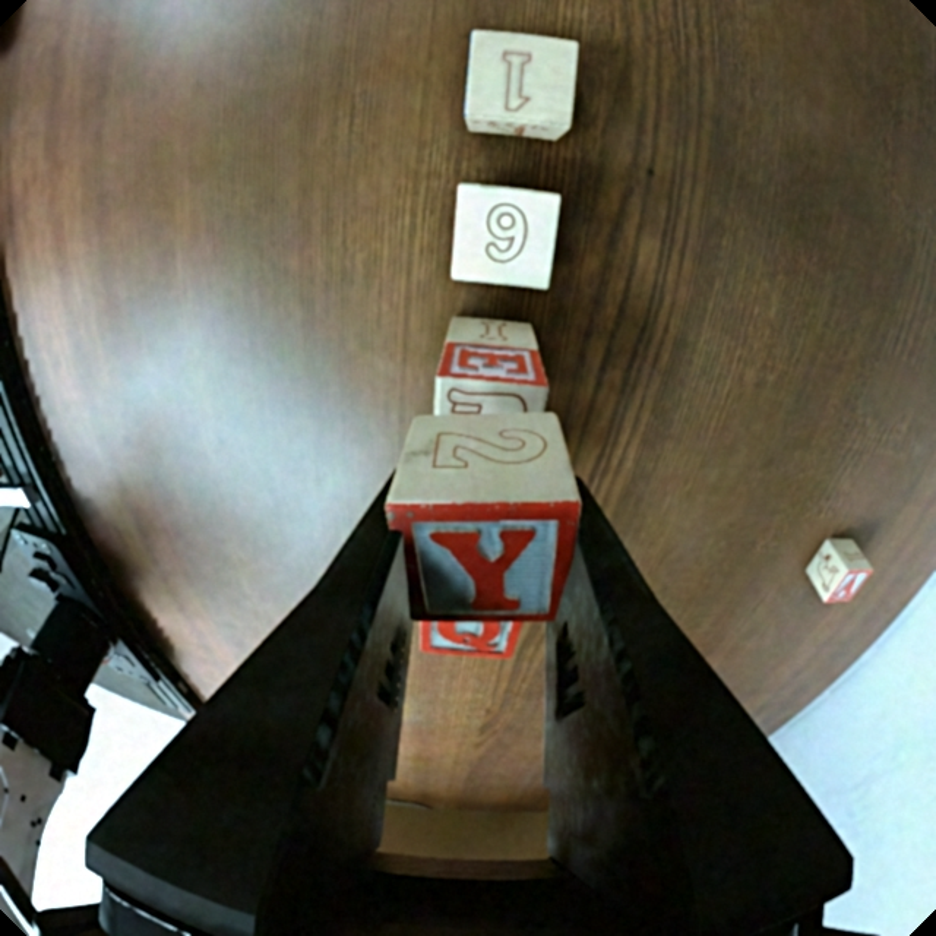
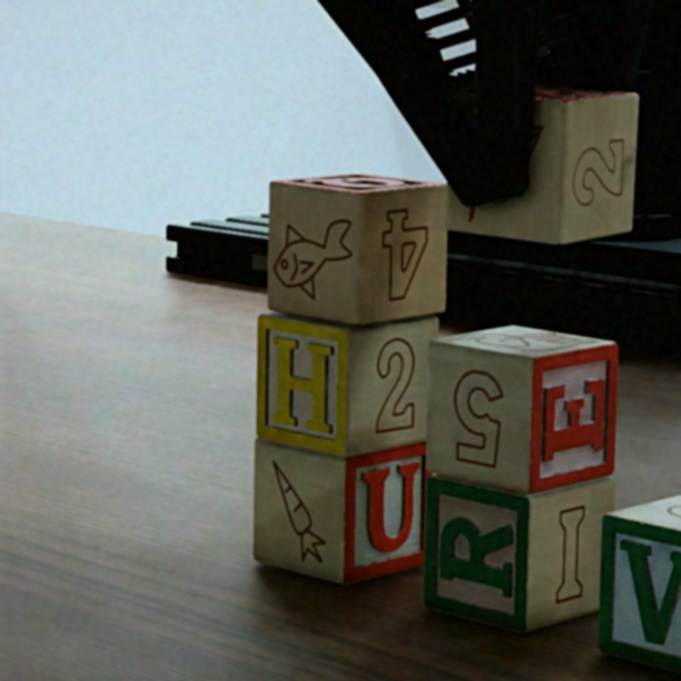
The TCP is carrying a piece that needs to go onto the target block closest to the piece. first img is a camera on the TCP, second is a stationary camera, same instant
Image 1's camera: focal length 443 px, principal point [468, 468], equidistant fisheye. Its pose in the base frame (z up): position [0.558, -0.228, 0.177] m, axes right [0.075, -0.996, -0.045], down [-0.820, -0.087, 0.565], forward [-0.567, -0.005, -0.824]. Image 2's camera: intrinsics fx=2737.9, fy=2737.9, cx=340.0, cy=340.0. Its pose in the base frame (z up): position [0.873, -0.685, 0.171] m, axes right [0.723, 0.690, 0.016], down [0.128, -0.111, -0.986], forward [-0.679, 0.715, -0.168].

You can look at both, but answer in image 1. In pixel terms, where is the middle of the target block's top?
[487, 431]

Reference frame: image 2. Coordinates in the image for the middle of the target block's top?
[523, 340]

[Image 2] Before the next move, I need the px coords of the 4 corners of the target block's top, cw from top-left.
[426, 338], [514, 324], [620, 341], [533, 357]

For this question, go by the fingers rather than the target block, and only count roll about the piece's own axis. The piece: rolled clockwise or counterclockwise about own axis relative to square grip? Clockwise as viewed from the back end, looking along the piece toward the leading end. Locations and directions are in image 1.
Counterclockwise

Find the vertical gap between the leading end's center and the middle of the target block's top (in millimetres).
24

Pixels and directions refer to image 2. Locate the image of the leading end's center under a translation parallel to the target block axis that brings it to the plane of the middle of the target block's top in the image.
[535, 341]

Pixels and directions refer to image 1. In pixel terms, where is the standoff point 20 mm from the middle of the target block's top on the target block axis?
[486, 473]

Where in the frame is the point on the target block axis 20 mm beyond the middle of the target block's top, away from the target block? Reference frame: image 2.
[526, 248]

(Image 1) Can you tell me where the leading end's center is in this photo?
[486, 473]

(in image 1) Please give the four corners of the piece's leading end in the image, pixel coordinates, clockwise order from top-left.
[412, 414], [557, 411], [550, 523], [426, 524]

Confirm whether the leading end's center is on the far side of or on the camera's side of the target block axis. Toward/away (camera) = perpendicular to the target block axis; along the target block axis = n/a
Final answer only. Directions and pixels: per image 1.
Camera's side

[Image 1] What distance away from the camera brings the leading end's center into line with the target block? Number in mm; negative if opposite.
3

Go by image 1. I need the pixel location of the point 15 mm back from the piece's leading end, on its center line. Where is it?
[485, 515]

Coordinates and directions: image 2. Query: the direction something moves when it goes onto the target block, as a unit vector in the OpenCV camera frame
[-0.02, 0.99, 0.17]

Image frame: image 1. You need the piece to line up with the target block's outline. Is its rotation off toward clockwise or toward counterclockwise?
It's off toward counterclockwise.

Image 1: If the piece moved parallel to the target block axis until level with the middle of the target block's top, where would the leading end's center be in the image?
[487, 421]

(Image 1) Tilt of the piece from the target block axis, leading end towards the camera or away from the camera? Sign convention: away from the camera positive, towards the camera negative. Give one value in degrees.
1

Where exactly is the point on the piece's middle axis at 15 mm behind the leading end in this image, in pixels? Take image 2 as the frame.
[541, 161]

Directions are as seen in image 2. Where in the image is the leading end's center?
[538, 230]

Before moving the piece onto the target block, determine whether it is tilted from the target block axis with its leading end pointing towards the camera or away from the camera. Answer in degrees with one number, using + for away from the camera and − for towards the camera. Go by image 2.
1

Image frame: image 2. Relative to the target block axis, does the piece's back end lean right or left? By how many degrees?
1 degree right
